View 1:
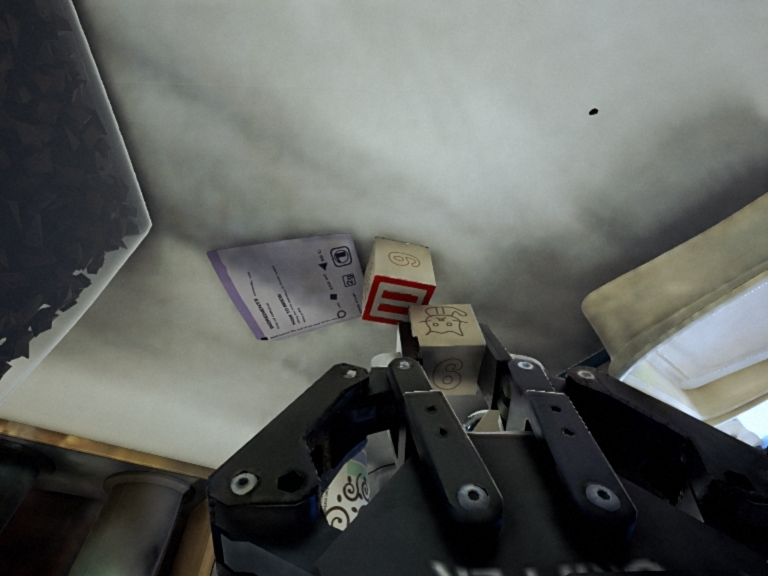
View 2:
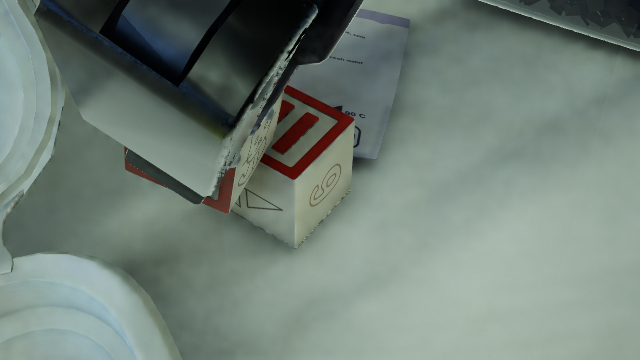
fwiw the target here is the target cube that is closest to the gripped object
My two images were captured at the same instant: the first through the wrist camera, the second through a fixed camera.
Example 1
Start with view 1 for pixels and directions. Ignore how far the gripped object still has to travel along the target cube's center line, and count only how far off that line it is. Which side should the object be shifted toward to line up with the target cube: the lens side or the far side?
the lens side
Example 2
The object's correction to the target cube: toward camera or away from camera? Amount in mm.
Toward camera, 18 mm.
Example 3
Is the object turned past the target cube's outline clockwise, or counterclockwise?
counterclockwise
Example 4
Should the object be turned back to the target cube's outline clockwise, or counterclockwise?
clockwise
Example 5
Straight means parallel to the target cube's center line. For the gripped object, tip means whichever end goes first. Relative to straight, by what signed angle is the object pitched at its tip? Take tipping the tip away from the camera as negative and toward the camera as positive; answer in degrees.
-10°
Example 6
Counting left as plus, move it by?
18 mm
